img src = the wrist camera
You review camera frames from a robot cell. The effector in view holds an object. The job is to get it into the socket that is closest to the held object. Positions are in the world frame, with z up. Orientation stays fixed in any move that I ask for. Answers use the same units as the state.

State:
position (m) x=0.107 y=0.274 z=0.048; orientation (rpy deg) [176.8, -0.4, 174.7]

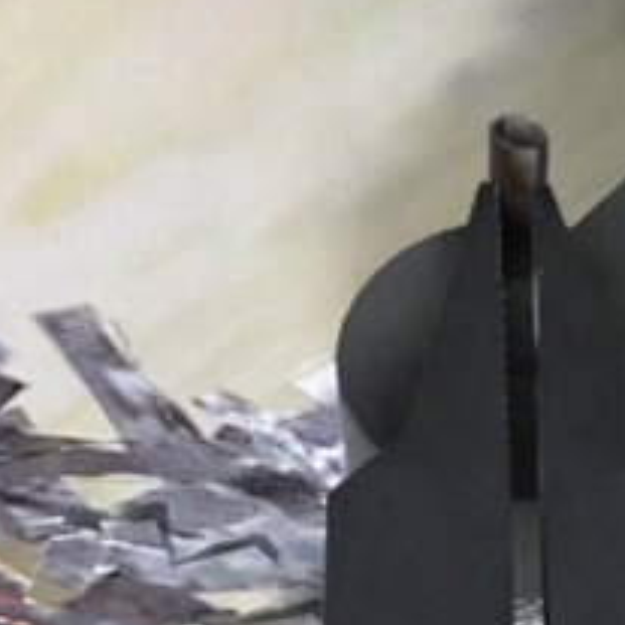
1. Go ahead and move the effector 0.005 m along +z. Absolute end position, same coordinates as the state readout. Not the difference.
x=0.107 y=0.274 z=0.053
